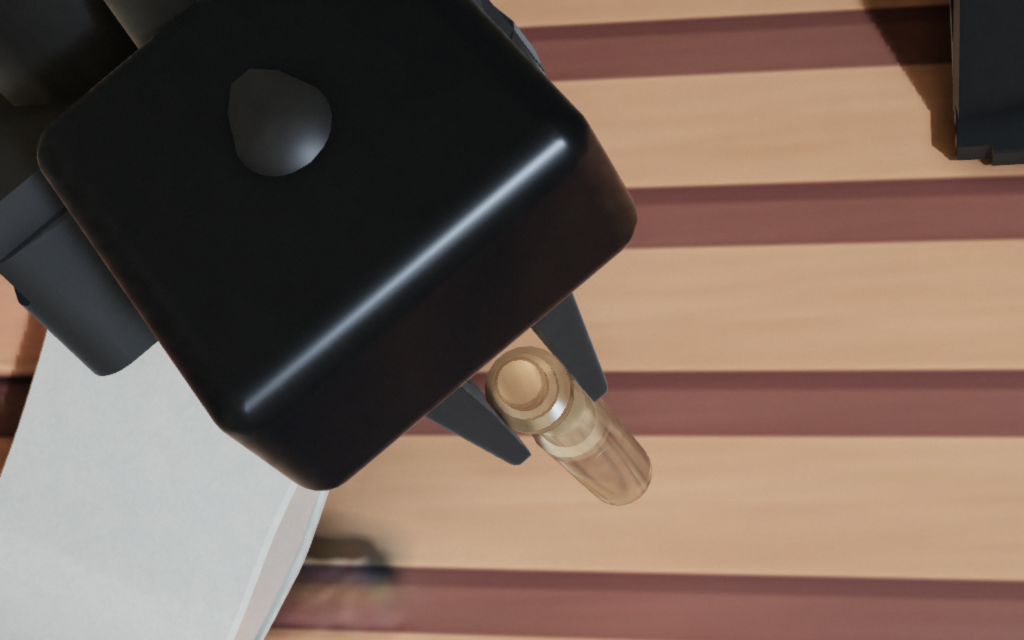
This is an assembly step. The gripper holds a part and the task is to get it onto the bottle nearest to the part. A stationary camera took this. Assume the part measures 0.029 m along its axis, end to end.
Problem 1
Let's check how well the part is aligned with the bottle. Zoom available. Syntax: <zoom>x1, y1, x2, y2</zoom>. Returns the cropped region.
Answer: <zoom>450, 330, 640, 520</zoom>
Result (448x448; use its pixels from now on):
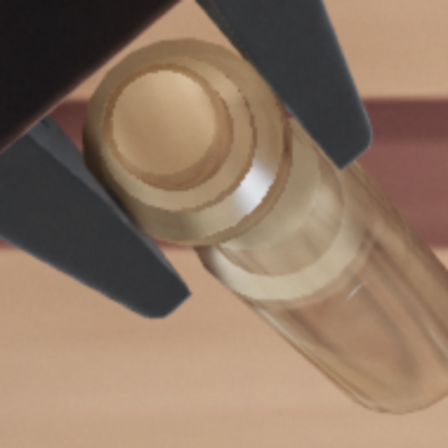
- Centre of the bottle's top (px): (248, 179)
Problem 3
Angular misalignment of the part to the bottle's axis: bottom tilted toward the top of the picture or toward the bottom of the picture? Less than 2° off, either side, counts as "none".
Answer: Up
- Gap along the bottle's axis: 2.0 mm
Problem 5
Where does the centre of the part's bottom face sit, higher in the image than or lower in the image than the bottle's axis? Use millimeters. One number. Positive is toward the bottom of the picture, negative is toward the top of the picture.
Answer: -1.9
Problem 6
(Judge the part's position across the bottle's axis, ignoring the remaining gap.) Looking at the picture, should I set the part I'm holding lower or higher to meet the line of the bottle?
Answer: lower
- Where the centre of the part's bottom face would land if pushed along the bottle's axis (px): (202, 155)
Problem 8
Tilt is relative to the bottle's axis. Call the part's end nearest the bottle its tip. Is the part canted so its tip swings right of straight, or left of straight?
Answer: Left
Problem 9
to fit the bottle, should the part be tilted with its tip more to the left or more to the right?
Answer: right
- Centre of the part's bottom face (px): (196, 150)
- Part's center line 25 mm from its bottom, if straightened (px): (122, 70)
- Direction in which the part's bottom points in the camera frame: [0.08, 0.10, 0.99]
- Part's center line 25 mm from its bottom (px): (168, 126)
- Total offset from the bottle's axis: 3.9 mm
